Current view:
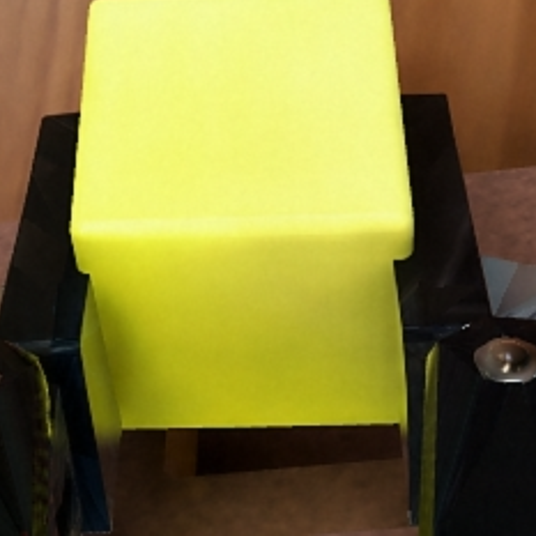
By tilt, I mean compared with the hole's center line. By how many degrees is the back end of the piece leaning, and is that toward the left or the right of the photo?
5°, toward the right.

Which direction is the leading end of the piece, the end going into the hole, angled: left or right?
left

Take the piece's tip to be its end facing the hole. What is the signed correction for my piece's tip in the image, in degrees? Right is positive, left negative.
5°

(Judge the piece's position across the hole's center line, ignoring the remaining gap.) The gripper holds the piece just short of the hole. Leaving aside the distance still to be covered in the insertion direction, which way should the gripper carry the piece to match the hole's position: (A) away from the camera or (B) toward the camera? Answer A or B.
A

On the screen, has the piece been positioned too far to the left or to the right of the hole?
It has been positioned too far to the left.

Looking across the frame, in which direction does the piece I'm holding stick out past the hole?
To the left.

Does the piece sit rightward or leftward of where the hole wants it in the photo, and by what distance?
Leftward, 4.9 mm

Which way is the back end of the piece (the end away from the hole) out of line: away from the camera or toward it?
Toward it

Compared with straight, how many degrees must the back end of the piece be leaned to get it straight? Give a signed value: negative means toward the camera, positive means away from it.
+11°
